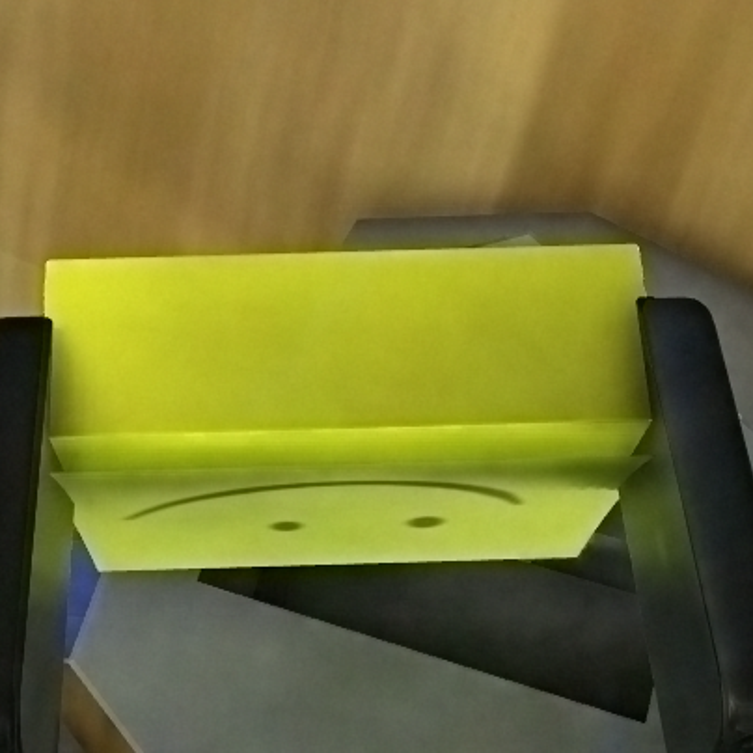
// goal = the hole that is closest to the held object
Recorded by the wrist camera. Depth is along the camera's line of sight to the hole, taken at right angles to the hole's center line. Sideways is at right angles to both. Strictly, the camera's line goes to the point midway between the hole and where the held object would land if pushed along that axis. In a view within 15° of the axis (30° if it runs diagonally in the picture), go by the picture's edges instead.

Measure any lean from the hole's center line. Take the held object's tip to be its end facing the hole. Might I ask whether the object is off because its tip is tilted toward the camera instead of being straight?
No

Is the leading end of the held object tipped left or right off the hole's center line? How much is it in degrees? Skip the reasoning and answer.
left, 9 degrees

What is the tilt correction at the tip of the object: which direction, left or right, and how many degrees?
Right, 9°

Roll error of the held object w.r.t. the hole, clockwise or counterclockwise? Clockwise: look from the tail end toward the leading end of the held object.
counterclockwise

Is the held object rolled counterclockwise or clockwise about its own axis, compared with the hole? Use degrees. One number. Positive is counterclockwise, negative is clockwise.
+20

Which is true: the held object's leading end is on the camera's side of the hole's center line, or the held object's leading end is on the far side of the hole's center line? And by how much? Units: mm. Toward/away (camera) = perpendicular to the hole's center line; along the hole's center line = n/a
far side, 8 mm

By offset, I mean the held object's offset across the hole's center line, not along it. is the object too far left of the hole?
yes

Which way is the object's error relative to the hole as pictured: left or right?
Left

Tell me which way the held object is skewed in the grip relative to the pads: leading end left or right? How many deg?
0 degrees

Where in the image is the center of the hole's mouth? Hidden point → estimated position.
(433, 569)

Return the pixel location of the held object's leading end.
(334, 489)

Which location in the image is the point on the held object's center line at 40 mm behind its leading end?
(344, 372)

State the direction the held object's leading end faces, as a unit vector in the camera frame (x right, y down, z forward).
[0.01, 0.50, 0.86]

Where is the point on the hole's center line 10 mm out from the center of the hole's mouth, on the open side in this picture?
(422, 547)

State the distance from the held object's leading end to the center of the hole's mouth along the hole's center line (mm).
19 mm

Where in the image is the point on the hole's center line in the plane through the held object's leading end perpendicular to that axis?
(412, 526)

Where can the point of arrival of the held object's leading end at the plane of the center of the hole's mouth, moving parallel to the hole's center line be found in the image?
(361, 535)

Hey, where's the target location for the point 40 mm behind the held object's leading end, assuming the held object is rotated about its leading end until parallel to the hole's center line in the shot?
(260, 362)
